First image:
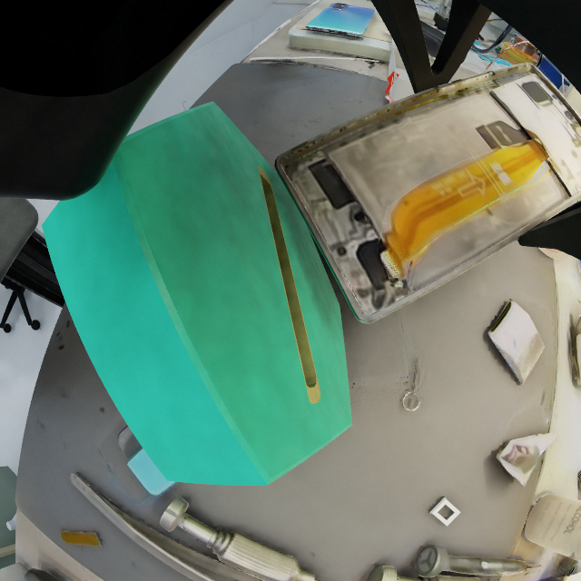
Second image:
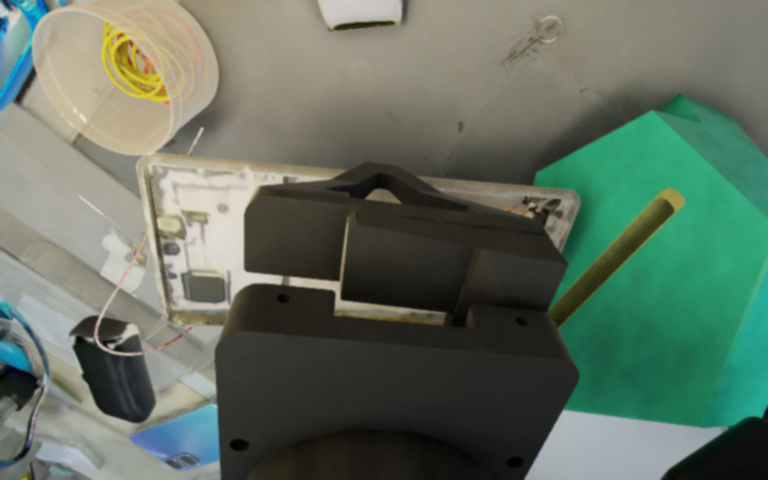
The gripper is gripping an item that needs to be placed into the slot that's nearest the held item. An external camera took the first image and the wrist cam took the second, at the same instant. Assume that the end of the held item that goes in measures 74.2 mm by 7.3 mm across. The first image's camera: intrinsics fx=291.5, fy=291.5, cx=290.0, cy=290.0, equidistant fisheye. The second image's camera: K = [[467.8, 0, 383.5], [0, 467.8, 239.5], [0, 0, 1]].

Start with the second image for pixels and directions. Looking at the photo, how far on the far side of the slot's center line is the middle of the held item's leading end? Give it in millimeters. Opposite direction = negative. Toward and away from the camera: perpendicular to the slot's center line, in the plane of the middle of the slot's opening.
18.3

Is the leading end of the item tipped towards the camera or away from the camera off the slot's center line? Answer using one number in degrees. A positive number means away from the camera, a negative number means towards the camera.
-13

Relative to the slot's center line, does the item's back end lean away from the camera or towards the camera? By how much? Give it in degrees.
13° away

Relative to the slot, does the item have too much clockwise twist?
No.
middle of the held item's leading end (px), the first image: (312,236)
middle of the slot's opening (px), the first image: (285,266)
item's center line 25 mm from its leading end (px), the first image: (372,205)
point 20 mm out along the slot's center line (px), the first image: (344,242)
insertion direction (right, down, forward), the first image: [-0.88, 0.33, 0.33]
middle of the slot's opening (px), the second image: (600,271)
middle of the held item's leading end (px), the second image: (552,268)
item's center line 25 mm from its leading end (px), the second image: (497,265)
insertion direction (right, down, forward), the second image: [0.92, 0.09, 0.37]
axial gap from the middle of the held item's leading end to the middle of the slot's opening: 7.9 mm
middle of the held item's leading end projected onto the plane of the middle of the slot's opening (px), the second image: (566,269)
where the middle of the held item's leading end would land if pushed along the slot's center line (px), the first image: (292,244)

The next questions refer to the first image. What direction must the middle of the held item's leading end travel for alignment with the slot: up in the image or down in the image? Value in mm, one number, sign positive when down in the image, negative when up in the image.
5.7

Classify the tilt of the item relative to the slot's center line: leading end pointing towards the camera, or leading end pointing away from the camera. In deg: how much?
12° towards

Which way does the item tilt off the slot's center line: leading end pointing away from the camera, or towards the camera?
towards
